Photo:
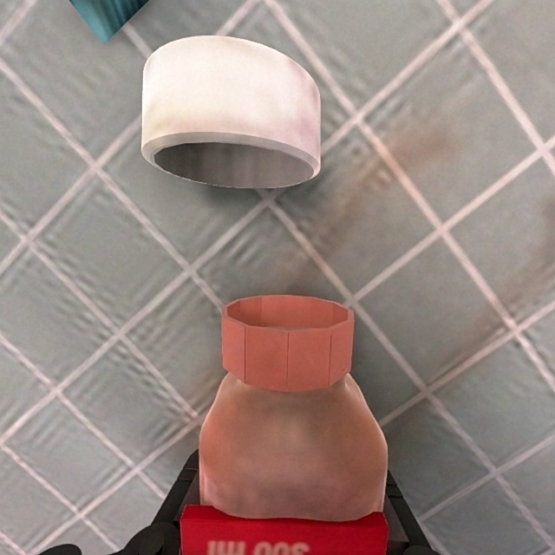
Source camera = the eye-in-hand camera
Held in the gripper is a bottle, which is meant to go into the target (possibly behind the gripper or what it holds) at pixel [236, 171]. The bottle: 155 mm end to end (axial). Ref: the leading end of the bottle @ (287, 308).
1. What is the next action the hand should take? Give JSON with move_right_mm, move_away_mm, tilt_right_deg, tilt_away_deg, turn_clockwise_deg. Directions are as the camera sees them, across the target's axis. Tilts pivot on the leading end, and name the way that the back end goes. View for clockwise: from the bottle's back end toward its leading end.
{"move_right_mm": -14.1, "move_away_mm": 1.5, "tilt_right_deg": 0, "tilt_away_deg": 1, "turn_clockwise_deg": 0}
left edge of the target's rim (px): (160, 167)
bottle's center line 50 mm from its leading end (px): (281, 465)
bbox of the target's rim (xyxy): [153, 141, 309, 187]
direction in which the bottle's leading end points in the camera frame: [0.03, -0.99, -0.15]
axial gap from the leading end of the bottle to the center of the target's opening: 35.3 mm
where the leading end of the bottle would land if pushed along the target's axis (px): (292, 172)
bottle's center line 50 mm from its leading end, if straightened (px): (280, 463)
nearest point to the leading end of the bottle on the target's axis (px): (236, 305)
